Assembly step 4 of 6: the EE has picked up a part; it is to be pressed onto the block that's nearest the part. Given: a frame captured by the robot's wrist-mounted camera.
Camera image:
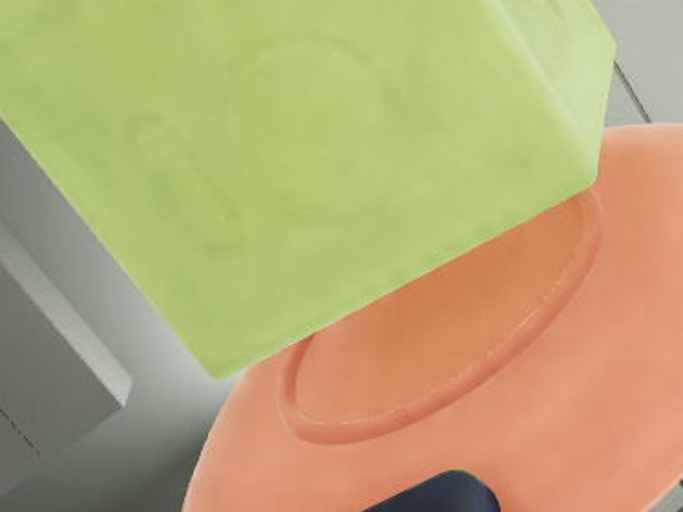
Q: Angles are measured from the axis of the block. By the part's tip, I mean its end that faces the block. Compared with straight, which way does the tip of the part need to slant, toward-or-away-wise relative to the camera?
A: Away from the camera

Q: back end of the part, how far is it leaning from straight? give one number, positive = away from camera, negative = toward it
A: +7°
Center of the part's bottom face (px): (428, 288)
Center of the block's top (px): (438, 201)
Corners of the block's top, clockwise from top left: (345, 210), (620, 49), (604, 185), (211, 391)
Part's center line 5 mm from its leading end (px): (447, 315)
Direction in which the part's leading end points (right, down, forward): [-0.54, -0.77, -0.34]
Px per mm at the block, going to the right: 7.4
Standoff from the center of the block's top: 10 mm
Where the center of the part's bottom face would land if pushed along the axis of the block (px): (388, 232)
